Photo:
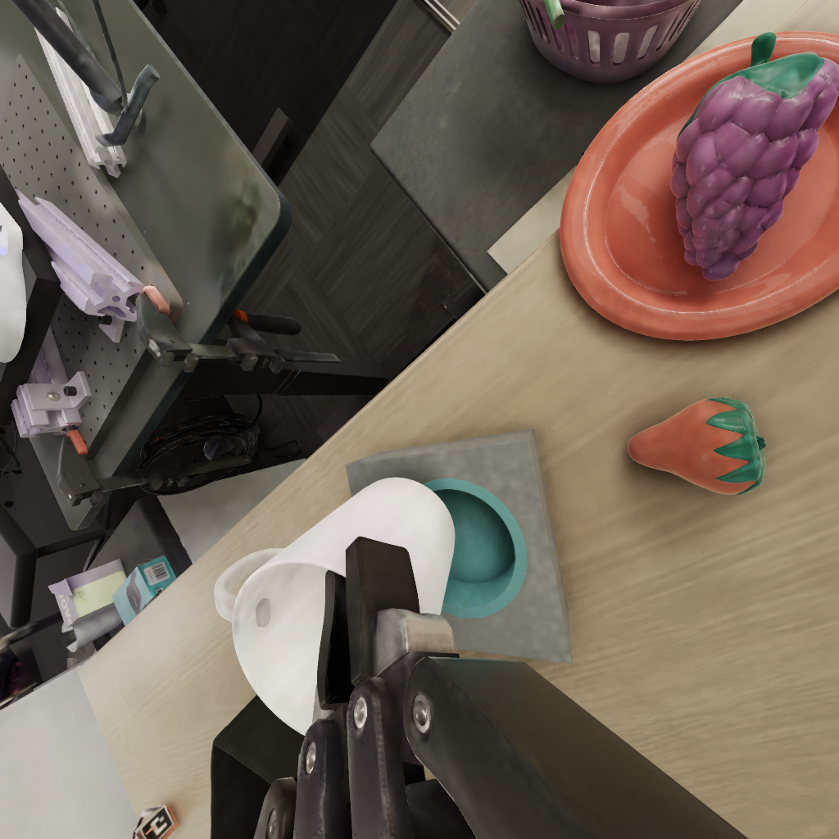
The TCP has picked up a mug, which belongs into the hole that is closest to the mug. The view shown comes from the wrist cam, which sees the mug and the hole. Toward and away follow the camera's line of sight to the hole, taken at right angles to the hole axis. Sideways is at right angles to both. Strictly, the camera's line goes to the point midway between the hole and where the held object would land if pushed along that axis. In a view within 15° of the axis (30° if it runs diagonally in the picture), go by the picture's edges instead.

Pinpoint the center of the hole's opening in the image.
(453, 548)
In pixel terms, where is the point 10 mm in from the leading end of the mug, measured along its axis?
(395, 538)
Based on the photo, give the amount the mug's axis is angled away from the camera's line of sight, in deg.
36.1°
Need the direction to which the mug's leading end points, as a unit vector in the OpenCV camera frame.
[0.27, -0.20, 0.94]
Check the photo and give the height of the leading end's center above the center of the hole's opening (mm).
7 mm
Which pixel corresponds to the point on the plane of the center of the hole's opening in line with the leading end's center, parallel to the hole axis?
(406, 524)
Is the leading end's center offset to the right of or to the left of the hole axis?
left
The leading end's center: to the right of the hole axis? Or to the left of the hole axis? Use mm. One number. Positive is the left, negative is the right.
29
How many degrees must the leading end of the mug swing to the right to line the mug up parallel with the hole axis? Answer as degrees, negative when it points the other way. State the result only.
9.6
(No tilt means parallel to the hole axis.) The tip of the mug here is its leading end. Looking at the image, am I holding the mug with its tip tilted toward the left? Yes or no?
Yes
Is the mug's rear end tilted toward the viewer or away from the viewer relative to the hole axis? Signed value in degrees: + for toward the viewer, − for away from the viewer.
-0.9
